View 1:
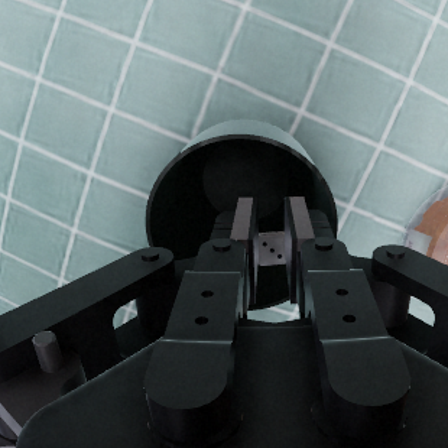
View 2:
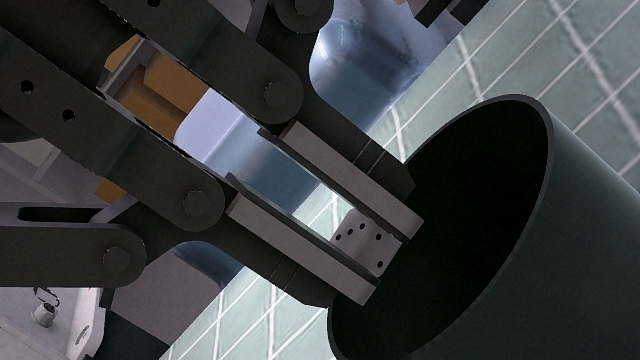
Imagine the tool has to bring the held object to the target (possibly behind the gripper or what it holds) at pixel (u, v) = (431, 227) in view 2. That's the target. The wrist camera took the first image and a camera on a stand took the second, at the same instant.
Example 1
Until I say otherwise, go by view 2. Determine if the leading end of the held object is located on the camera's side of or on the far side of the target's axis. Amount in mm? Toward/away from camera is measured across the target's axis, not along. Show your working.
View 2: leading end at [380, 252], target at [431, 227]
View 1: leading end at [271, 246], target at [240, 230]
Let g be the gap along the axis, d the offset away from view 2's camera, and s the offset downward in view 2
s ≈ 11.9 mm
In view 2 it looks 6.2 mm out along the axis: 0.9 g + 0.44 d - 0.01 s = 6.2
In view 1 it looks 5.1 mm out along the axis: 0.4 g + 0.91 d - 0.09 s = 5.1
Solving: g = 4.7 mm, d = 4.7 mm
=> 4.7 mm to the far side
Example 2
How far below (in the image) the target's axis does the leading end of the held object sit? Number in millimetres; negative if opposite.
11.9
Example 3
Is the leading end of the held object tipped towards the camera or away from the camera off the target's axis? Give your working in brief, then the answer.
Leading end at [380, 252]
10 mm back along its center line: [353, 234]
If it were straight, that would be at [348, 230]
The difference has a component of 5.0 px towards the camera
At about 1.64 px/mm, that's 5.0 / 1.64 = 3.0 mm
Its rear end leans asin(3.0 / 10) = 17° that way, so its leading end points away from the camera
=> Away
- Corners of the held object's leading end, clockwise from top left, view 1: [255, 232], [285, 230], [287, 259], [258, 261]
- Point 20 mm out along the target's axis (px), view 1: [238, 252]
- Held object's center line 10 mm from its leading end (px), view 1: [272, 249]
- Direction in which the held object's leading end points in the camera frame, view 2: [0.64, 0.47, 0.60]
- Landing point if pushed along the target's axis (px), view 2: [394, 263]
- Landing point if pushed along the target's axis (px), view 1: [271, 240]
